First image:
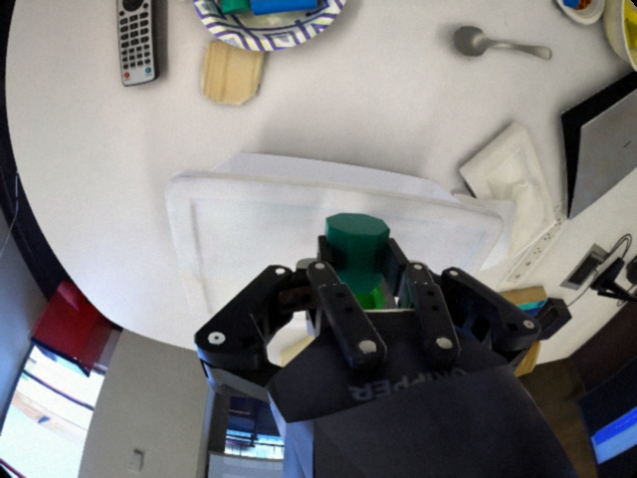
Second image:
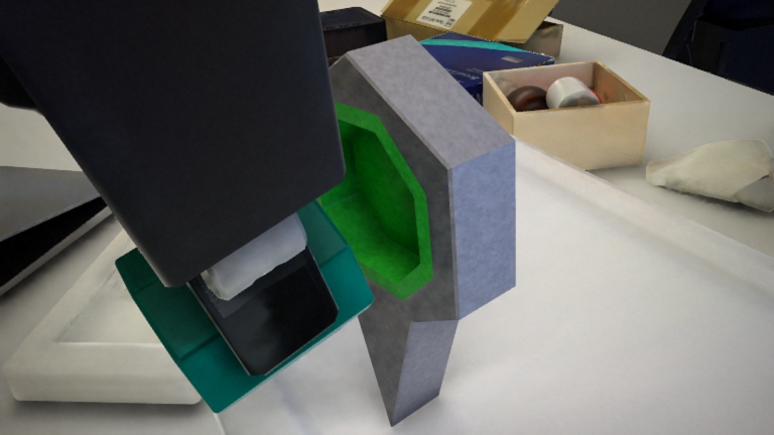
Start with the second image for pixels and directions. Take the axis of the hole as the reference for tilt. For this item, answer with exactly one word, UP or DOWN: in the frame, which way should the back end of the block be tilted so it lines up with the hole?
UP
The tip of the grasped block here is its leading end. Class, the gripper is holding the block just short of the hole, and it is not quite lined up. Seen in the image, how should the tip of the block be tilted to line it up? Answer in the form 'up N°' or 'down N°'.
down 10°
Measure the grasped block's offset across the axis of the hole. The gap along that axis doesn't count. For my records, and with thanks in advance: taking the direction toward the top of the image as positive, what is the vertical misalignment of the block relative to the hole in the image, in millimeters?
-4 mm
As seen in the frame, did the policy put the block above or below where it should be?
Below
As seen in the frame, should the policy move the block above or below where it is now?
Above
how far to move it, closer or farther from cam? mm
closer, 3 mm
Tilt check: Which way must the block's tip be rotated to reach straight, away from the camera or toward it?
The tip must be rotated 12° away from the camera.
